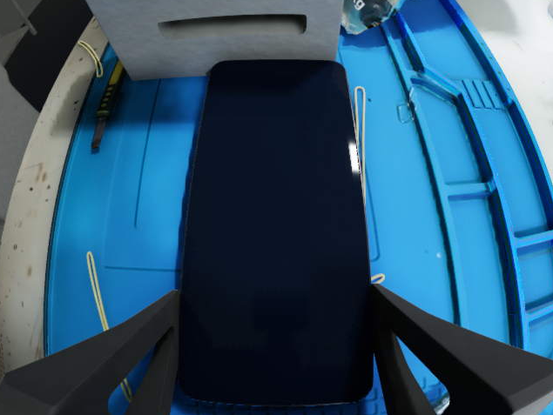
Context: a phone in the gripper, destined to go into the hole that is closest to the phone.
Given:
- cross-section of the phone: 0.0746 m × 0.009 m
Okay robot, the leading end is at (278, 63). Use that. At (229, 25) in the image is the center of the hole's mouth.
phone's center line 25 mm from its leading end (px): (277, 96)
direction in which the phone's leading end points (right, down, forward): [0.00, -0.91, 0.42]
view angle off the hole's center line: 39°
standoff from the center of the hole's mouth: 0.003 m
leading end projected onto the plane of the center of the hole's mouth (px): (278, 60)
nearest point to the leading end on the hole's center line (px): (228, 28)
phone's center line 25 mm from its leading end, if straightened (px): (275, 97)
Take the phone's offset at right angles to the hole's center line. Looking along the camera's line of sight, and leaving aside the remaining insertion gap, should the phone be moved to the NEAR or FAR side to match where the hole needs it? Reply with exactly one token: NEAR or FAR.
NEAR
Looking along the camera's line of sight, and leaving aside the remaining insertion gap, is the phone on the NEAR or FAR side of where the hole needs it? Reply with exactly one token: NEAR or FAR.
FAR
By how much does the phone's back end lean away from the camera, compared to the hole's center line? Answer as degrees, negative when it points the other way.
-1
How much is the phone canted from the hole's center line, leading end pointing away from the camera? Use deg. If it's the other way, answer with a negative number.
1
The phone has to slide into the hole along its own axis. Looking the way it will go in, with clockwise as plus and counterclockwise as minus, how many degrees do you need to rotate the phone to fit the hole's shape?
-2°
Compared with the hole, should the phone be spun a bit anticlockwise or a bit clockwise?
anticlockwise
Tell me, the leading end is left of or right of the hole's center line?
right
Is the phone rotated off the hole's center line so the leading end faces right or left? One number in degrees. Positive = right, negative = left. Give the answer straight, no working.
-3
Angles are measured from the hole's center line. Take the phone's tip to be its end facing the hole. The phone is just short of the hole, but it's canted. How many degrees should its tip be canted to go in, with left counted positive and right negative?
-3°
